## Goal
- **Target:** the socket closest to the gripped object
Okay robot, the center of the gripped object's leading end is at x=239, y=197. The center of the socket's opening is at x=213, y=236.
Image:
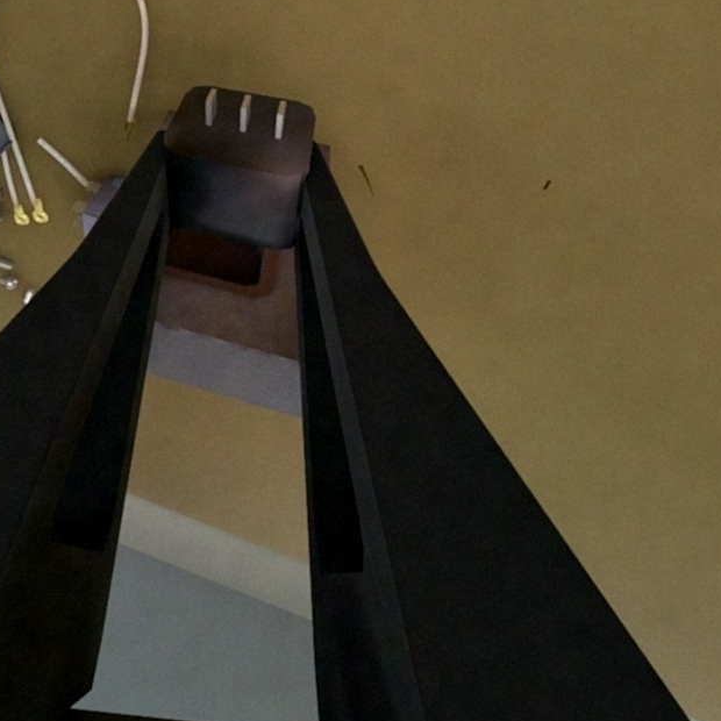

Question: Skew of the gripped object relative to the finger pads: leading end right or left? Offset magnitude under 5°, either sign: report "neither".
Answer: neither
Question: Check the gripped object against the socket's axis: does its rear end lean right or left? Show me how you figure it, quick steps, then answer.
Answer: Leading end at x=239, y=197
20 mm back along its center line: x=241, y=130
If it were straight, that would be at x=251, y=131
The difference has a component of 9.6 px left
At about 4.99 px/mm, that's 9.6 / 4.99 = 1.9 mm
Its rear end leans asin(1.9 / 20) = 5° that way, so its leading end points right
Answer: left
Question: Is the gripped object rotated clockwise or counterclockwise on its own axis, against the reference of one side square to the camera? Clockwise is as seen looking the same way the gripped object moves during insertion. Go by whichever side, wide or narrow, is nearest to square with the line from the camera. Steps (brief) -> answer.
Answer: Across its leading end, its midline runs from x=178, y=183 to x=302, y=211
Square to the camera, that would run from x=175, y=194 to x=303, y=200
So it's rolled about 11° clockwise
Answer: clockwise
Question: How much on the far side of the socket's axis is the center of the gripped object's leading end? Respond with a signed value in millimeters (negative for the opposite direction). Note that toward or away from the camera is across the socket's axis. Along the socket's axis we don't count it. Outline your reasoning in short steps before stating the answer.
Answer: Leading end at x=239, y=197, socket at x=213, y=236
Gap along the axis ≈ 36.1 mm
Pushed straight in, it lands at x=222, y=289
Its miss has a component of 51.0 px toward the camera
Scale that way ≈ 3.47 px/mm
Offset = 51.0 / 3.47 = 14.7 mm
Answer: -14.7
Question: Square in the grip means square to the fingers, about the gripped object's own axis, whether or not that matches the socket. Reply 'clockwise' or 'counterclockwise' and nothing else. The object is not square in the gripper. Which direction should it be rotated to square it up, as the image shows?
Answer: counterclockwise
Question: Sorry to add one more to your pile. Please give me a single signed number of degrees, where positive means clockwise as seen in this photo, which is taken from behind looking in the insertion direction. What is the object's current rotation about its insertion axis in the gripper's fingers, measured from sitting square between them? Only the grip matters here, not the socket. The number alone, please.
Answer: 11
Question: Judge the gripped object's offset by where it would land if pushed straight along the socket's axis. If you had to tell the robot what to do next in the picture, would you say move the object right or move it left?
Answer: I'd say move it left.
